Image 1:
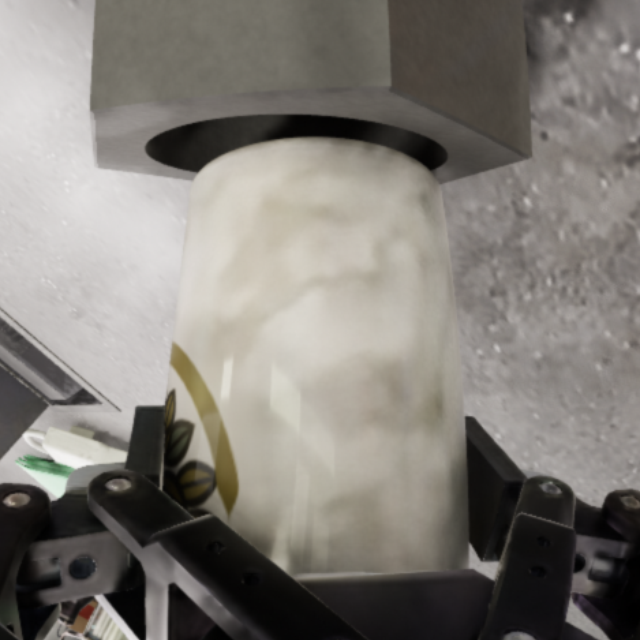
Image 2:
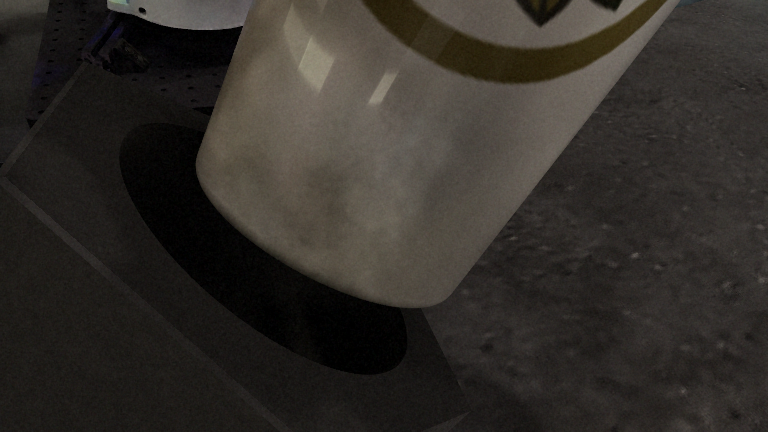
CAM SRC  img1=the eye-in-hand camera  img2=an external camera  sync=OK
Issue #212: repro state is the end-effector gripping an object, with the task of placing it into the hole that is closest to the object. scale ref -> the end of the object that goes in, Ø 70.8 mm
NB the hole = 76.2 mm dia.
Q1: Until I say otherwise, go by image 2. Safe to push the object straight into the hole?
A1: Not yet. Swing the object's rear end 12 deg right, pivoting on its leading end. Move the object 6 mm left and 7 mm towards the camera. Then slide it straight in.
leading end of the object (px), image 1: [315, 186]
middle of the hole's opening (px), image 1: [296, 155]
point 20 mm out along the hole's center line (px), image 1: [295, 232]
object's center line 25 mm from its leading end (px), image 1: [316, 277]
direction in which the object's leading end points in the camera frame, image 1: [0.03, -1.00, 0.03]
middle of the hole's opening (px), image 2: [282, 237]
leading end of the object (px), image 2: [327, 225]
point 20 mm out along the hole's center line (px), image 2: [339, 172]
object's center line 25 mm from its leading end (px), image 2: [378, 133]
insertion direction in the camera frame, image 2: [-0.66, 0.72, 0.22]
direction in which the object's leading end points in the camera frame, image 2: [-0.49, 0.83, 0.26]
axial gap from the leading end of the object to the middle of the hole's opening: 7 mm
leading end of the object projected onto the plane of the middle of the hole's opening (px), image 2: [308, 246]
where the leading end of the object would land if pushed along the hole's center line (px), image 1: [315, 161]

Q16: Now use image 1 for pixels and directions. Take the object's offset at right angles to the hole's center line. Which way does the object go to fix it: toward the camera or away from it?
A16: Toward the camera, 7 mm.
